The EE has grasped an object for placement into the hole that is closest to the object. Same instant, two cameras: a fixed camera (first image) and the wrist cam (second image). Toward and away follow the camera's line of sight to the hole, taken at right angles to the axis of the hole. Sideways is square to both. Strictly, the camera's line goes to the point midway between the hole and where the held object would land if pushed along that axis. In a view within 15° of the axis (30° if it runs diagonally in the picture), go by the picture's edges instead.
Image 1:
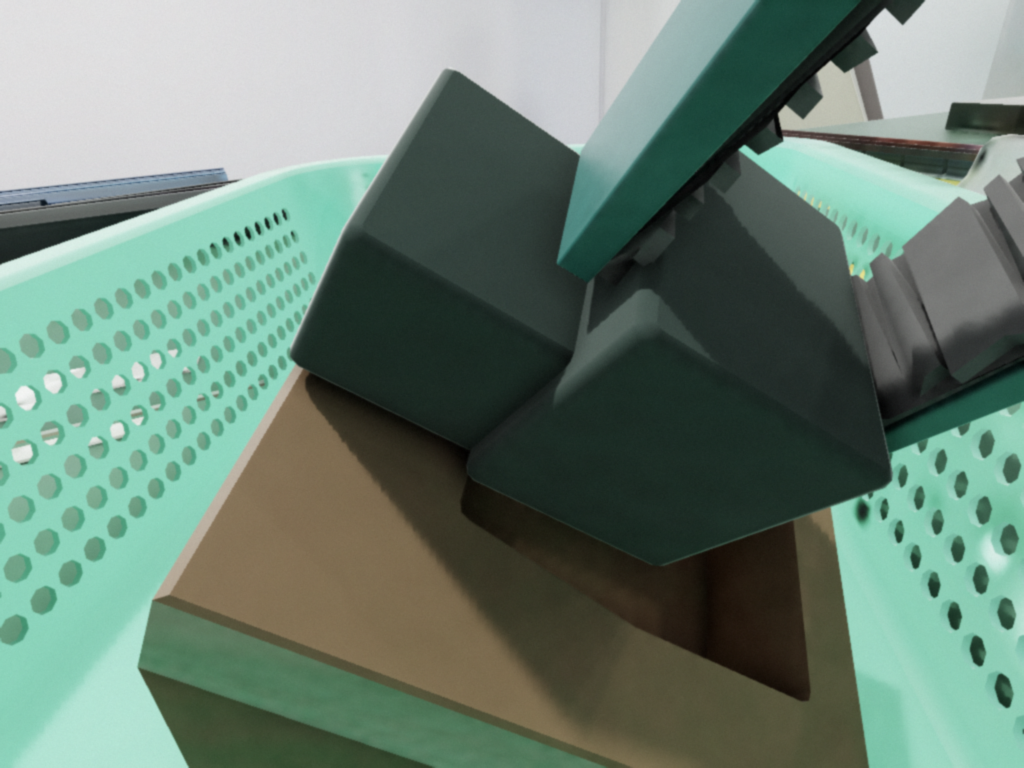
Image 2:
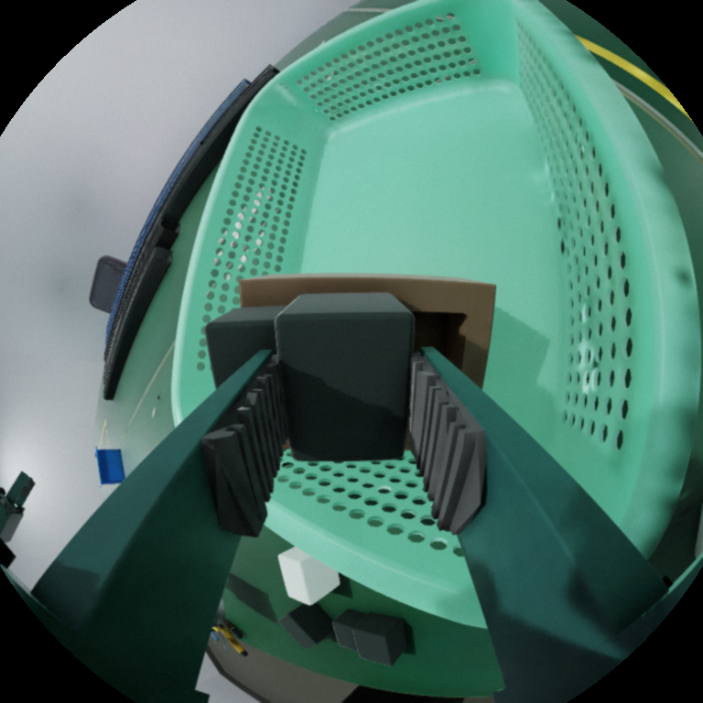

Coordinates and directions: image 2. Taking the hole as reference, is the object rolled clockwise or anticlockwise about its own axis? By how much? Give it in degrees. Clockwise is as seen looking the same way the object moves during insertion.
1.2° anticlockwise
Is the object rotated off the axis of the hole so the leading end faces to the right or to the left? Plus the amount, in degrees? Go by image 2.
1.3° left
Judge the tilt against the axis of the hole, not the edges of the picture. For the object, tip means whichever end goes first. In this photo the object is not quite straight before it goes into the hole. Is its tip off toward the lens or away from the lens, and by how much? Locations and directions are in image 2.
Toward the lens, 1.6°
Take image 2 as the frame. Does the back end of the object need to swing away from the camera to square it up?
No
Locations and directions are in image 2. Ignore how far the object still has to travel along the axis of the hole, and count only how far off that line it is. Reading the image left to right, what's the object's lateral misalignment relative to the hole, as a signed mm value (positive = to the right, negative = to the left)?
-30.2 mm
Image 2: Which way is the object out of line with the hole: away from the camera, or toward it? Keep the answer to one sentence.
It is out of line toward the camera.
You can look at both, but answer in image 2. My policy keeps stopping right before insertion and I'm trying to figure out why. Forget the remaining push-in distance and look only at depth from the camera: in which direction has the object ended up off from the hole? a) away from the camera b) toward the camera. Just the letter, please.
b
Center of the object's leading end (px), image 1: [517, 365]
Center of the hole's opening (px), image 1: [656, 487]
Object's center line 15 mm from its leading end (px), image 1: [570, 314]
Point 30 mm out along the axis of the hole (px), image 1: [807, 402]
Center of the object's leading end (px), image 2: [312, 351]
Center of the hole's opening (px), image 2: [387, 369]
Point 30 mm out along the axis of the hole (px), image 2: [397, 405]
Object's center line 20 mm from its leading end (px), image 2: [305, 372]
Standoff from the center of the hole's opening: 1.3 mm
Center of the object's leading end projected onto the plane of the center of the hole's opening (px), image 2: [312, 350]
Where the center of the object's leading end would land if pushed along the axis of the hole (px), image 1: [513, 369]
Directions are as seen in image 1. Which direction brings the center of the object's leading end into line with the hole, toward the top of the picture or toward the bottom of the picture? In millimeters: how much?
29.4 mm down
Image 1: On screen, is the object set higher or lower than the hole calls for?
higher
